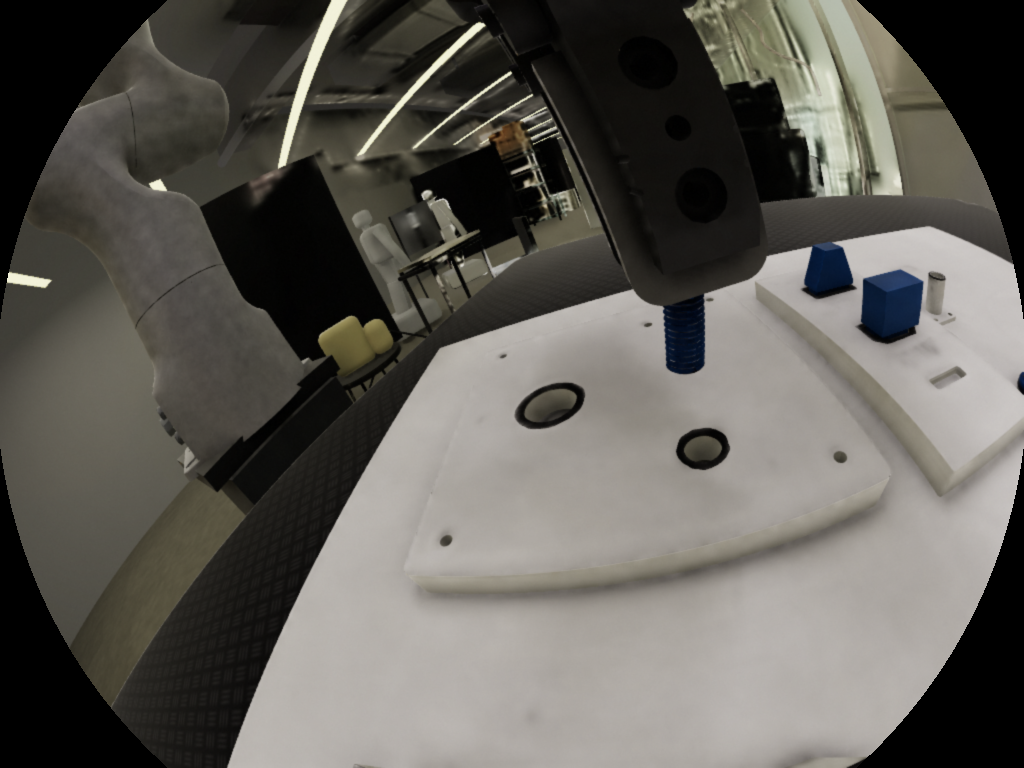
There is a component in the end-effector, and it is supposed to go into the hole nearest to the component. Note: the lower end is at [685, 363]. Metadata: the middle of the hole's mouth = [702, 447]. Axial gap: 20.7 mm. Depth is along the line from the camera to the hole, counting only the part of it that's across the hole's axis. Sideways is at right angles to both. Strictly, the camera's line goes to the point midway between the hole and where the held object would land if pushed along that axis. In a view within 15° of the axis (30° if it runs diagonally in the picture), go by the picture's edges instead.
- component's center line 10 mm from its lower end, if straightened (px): [678, 318]
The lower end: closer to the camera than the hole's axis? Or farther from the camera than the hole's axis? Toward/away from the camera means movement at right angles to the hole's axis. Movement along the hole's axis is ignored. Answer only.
farther
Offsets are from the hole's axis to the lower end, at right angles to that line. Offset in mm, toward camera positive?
-2.9 mm
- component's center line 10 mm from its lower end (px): [684, 317]
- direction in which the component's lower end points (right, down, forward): [0.26, 0.82, 0.51]
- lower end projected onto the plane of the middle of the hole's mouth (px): [693, 439]
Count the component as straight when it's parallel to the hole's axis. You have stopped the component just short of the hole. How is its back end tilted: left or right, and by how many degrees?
Right, 7°
